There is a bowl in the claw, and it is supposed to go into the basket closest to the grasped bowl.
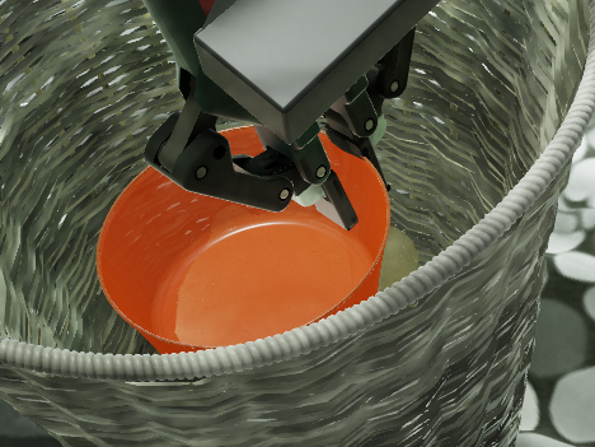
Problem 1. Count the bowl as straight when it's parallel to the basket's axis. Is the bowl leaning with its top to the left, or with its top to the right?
Top to the left

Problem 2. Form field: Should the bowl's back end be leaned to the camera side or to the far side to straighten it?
The back end should be leaned 2° to the camera side.

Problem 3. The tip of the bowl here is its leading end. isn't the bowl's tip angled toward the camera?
yes

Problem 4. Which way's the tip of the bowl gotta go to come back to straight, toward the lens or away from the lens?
Away

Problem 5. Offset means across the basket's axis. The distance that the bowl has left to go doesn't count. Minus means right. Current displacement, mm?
5.3 mm

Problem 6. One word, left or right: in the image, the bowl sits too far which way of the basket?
left

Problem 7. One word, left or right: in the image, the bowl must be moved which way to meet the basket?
right

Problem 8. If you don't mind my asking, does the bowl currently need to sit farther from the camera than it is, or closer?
farther

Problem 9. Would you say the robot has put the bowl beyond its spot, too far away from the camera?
No

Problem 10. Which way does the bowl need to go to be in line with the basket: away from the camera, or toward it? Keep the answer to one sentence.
It needs to go away from the camera.
